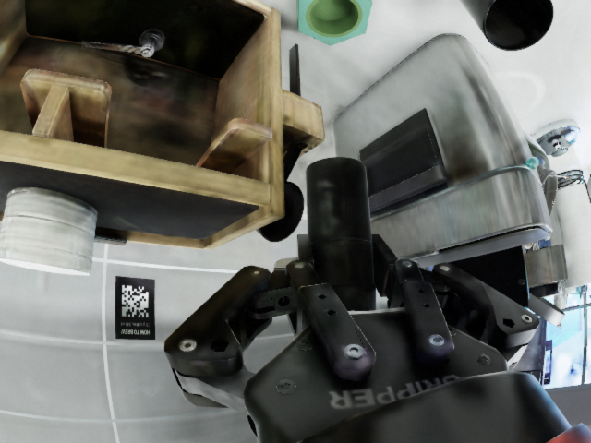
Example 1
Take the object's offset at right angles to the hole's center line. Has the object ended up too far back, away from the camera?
Yes
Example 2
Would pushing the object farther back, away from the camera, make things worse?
Yes
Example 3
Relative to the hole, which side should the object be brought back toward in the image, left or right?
Right
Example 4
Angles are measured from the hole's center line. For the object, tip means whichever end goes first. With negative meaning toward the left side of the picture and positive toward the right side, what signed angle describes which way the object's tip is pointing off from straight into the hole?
+2°
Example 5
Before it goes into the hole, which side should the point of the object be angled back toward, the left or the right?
It should be angled back toward the left.
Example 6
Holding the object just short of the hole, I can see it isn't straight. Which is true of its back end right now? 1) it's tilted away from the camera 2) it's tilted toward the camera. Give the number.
1
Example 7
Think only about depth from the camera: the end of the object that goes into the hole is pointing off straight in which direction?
Toward the camera
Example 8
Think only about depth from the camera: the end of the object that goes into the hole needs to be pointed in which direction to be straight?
Away from the camera
